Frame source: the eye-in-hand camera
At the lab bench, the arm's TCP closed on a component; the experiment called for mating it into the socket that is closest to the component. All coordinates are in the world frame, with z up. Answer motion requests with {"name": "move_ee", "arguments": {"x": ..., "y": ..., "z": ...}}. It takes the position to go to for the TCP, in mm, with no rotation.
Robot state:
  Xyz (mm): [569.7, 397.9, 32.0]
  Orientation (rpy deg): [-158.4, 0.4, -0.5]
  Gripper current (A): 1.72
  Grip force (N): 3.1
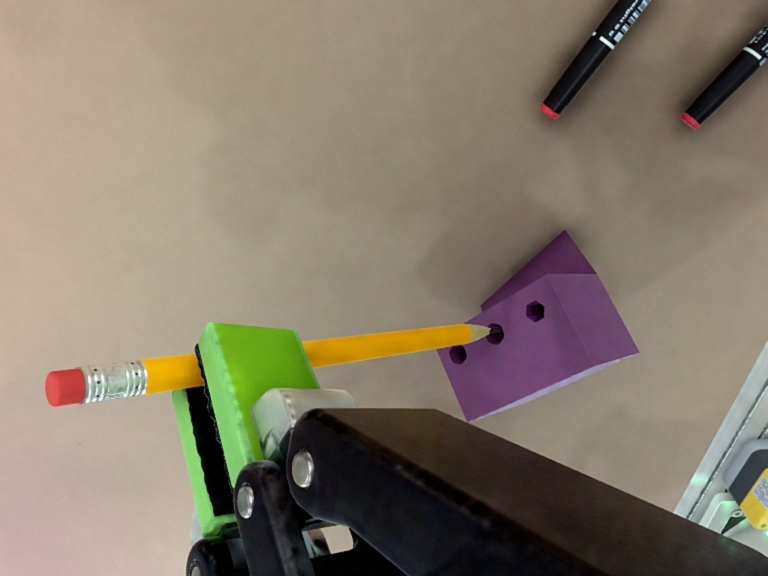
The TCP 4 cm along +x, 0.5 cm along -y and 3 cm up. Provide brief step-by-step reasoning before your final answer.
Now at [569.7, 397.9, 32.0]
Move by [40.0, -5.0, 30.0]
x: 569.7 + 40.0 = 609.7
y: 397.9 - 5.0 = 392.9
z: 32.0 + 30.0 = 62.0
Answer: {"name": "move_ee", "arguments": {"x": 609.7, "y": 392.9, "z": 62.0}}

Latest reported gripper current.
1.72 A
